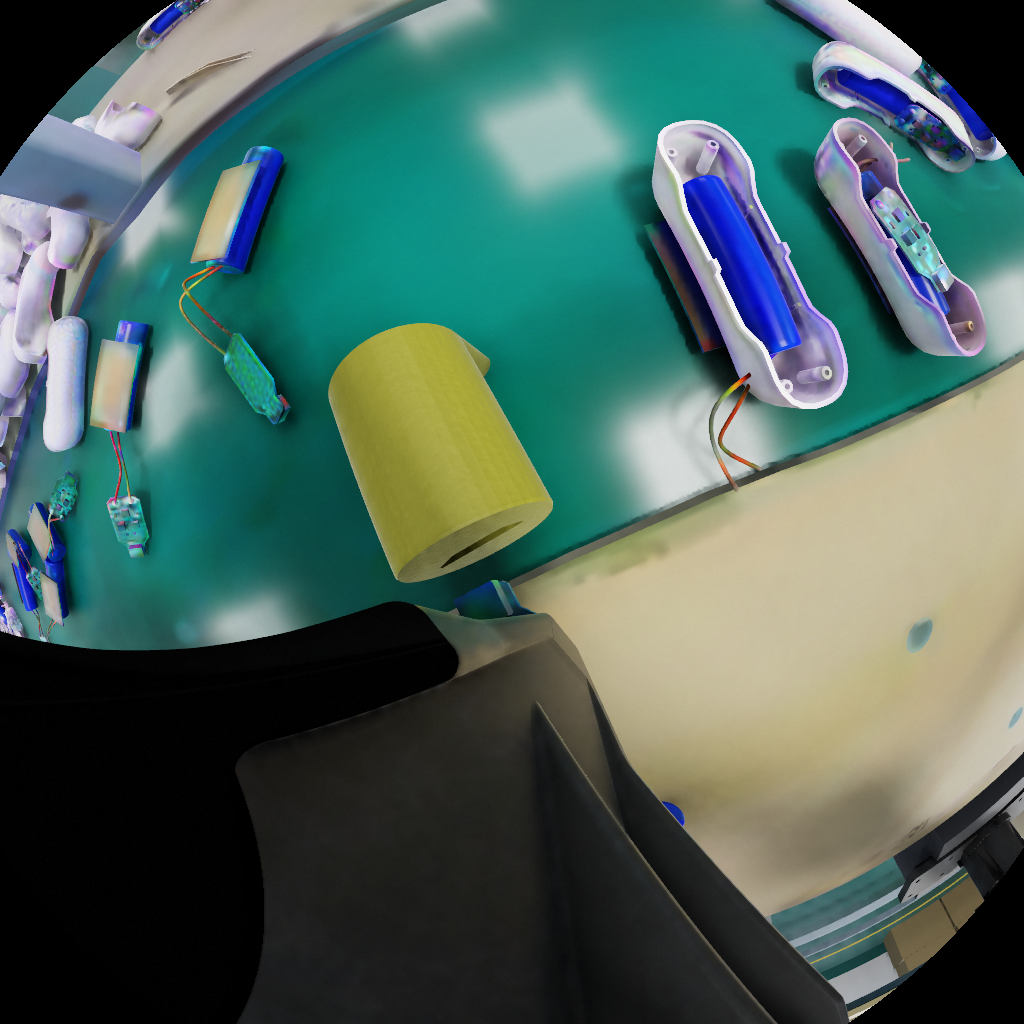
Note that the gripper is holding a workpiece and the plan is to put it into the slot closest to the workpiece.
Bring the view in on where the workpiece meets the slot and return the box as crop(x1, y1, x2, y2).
crop(300, 420, 560, 680)
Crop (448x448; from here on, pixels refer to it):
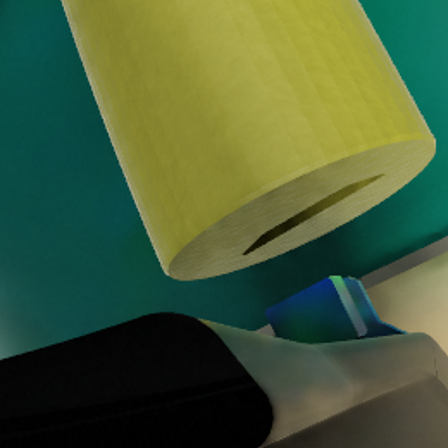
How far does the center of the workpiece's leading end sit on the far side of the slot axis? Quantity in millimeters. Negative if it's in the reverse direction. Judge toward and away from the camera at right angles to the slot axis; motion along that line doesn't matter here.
-6.8
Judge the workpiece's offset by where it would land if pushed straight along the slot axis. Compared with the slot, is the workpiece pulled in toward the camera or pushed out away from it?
Pulled in
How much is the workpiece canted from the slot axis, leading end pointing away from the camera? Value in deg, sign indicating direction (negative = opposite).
-1
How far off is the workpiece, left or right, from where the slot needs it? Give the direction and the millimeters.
4.1 mm left
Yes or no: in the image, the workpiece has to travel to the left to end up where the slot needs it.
No
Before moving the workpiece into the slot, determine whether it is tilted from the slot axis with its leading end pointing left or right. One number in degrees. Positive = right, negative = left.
0
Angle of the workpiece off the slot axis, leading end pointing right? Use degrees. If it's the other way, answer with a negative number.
0
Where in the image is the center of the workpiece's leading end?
[303, 292]
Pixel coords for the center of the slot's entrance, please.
[304, 215]
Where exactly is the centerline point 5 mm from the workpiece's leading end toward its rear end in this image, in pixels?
[322, 332]
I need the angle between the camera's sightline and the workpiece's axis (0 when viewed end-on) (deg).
85°
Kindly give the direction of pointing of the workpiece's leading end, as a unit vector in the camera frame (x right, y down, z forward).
[-0.44, -0.87, 0.22]
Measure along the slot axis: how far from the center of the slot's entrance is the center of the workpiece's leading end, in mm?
9.3 mm
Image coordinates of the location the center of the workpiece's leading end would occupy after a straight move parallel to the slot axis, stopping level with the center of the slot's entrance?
[268, 219]
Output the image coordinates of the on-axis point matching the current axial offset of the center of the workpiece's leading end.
[337, 282]
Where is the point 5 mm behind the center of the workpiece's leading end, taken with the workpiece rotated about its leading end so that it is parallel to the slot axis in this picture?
[322, 331]
